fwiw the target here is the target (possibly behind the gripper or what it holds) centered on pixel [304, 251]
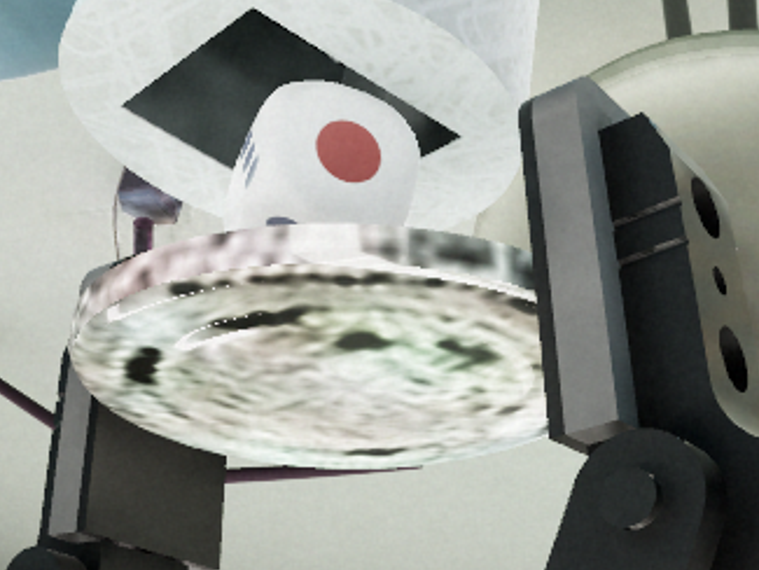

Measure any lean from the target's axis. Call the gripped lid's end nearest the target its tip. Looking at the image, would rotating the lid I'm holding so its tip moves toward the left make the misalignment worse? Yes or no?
Yes

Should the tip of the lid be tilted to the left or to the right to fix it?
The tip should be tilted to the right.

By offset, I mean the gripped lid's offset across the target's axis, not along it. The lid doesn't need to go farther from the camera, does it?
No, it doesn't.

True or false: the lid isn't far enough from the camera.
False

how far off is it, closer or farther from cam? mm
farther, 5 mm

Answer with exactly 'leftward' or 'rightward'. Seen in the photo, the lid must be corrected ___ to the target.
leftward

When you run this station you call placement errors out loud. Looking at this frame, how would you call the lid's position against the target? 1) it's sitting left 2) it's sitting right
2

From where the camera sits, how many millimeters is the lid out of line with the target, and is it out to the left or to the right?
7 mm, to the right
